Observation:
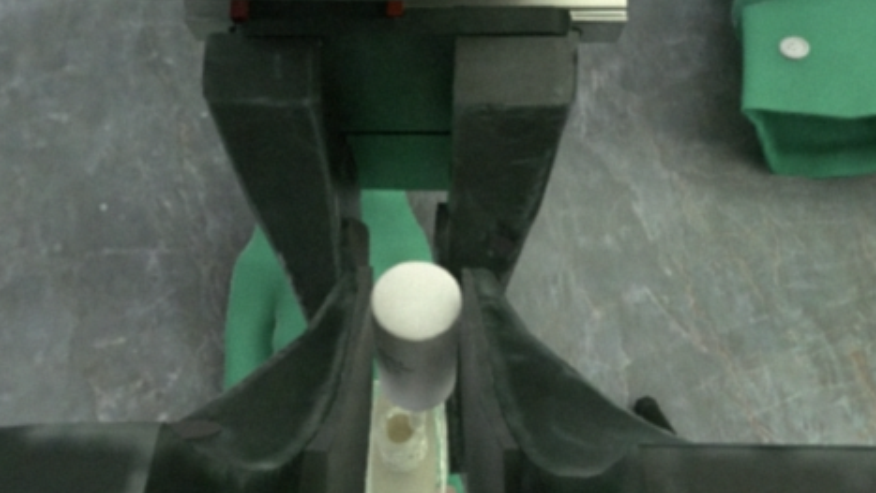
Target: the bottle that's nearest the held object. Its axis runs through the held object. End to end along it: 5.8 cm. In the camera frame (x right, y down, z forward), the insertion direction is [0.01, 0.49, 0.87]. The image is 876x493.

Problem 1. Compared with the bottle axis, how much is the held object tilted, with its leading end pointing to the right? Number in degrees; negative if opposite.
-1

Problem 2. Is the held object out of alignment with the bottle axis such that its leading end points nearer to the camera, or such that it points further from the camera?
Nearer

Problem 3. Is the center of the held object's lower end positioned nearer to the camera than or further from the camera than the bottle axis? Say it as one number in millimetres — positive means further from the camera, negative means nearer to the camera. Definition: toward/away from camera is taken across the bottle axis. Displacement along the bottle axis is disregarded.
0
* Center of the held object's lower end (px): (417, 425)
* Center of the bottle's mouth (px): (399, 428)
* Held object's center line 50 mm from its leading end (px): (416, 320)
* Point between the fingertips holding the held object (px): (416, 264)
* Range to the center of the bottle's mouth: 18.9 cm
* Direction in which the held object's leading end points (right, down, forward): [0.00, 0.53, 0.85]
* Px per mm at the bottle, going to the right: 4.3
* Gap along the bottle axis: 2 mm
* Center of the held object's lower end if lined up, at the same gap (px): (399, 425)
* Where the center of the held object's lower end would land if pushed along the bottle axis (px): (417, 428)
